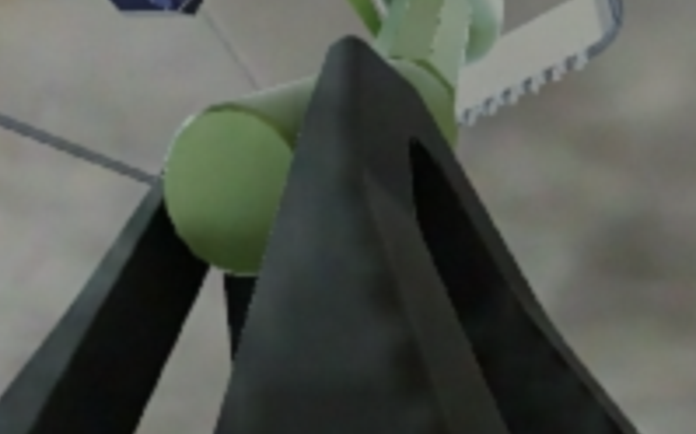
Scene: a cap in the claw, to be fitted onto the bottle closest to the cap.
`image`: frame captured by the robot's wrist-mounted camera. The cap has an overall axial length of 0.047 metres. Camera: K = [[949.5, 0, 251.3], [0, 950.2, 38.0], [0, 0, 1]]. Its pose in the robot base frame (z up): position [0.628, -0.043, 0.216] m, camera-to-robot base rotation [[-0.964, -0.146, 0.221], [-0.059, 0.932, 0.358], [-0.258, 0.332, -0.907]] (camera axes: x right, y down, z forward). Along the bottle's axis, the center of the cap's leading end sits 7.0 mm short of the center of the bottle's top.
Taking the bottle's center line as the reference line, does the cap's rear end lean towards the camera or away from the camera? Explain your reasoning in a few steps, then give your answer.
Leading end at [391, 127]
30 mm back along its center line: [302, 163]
If it were straight, that would be at [359, 232]
The difference has a component of 40.5 px towards the camera
At about 7.25 px/mm, that's 40.5 / 7.25 = 5.6 mm
Its rear end leans asin(5.6 / 30) = 11° that way, so its leading end points away from the camera
Final answer: Towards
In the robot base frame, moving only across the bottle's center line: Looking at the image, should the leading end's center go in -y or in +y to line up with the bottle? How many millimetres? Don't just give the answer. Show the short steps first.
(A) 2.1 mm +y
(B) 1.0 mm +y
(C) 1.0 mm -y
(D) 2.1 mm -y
Move right ≈ 1.0 mm, along [-0.99, 0.14, 0.00]
Move away from the camera ≈ -1.2 mm, along [0.14, 0.99, 0.00]
y: 1.0 × 0.14 + -1.2 × 0.99 = -1.0 mm
Final answer: C
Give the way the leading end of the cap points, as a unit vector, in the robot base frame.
[-0.26, 0.23, -0.94]
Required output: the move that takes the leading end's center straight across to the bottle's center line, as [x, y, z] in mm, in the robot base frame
[-1.1, -1.1, 0.0]
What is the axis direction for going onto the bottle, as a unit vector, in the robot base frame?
[0.00, 0.00, -1.00]
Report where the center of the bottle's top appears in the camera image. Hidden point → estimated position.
[404, 103]
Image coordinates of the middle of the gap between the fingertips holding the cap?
[301, 104]
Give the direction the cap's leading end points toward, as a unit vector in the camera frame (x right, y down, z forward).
[0.48, -0.06, 0.87]
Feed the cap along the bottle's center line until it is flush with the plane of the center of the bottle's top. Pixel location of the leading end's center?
[396, 108]
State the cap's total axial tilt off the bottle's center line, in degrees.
20
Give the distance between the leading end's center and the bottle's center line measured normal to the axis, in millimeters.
1.6
